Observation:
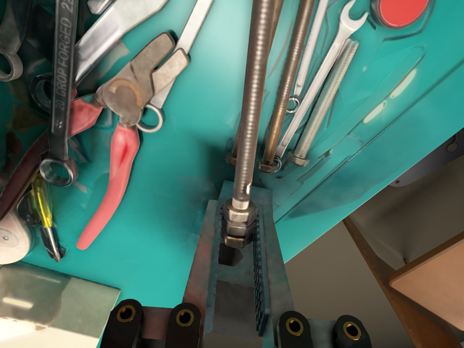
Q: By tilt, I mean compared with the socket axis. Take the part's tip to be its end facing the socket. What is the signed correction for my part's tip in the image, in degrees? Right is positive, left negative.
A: -6°
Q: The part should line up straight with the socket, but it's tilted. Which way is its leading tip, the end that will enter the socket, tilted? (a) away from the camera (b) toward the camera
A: b
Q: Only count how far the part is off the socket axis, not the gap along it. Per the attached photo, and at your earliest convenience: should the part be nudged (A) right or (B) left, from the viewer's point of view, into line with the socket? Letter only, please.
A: B
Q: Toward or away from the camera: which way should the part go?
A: Away from the camera
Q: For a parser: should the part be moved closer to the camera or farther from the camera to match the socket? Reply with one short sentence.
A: It should be moved farther from the camera.
